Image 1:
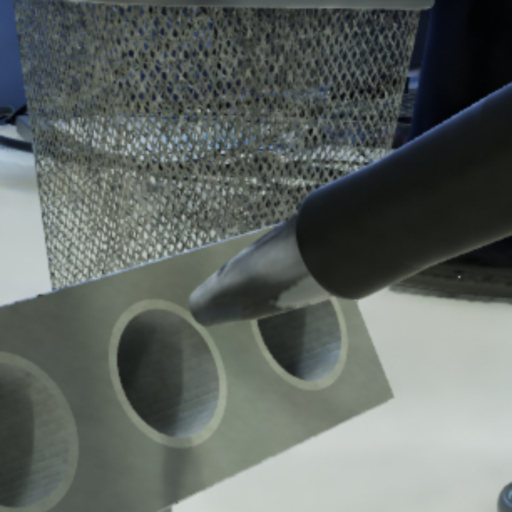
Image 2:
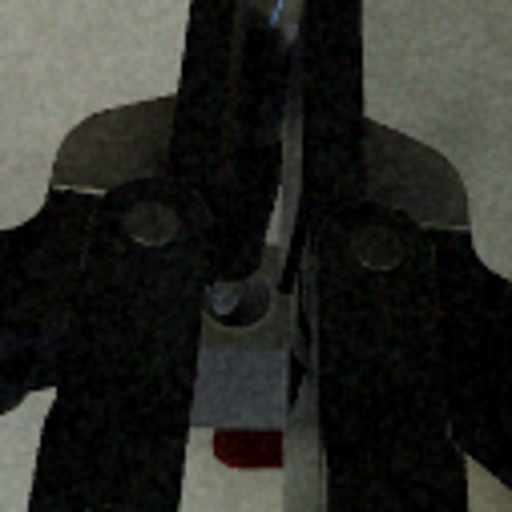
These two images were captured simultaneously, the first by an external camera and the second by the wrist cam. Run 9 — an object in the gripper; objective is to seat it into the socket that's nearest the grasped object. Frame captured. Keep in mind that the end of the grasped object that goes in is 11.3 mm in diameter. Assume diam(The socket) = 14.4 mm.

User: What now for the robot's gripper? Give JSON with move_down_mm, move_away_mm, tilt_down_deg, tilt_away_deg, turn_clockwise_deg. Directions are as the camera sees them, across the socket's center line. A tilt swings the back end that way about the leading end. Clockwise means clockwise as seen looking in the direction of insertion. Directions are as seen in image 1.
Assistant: {"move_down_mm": 4.9, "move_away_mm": -3.3, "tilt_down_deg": 1, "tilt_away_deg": 0, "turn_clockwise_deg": 0}

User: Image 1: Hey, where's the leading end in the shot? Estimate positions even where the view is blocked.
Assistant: (203, 308)

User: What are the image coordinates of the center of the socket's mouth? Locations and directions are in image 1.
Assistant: (169, 372)

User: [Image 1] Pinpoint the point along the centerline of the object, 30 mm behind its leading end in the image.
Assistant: (422, 205)

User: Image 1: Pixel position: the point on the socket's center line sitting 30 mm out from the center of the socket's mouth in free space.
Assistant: (380, 285)

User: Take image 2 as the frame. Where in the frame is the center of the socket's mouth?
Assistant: (235, 296)

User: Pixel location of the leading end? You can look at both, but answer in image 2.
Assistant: (222, 305)

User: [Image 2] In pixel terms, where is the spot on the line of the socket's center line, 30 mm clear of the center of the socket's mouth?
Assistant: (250, 214)

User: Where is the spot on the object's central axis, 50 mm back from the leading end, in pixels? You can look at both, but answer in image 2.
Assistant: (247, 152)

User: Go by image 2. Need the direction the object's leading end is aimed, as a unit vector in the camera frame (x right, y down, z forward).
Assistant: [-0.15, 0.60, 0.78]

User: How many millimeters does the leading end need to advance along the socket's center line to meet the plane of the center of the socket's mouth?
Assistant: 5.2 mm

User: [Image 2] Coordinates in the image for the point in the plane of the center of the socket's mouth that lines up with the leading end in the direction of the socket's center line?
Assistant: (220, 317)

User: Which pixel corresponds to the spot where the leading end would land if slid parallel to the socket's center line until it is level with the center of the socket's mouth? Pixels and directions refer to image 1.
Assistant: (171, 322)

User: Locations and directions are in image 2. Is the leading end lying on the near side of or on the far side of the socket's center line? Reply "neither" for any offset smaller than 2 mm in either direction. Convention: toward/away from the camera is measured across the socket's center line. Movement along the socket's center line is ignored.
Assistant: near side

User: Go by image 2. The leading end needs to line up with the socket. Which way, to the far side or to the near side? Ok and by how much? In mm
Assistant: far side, 5.4 mm
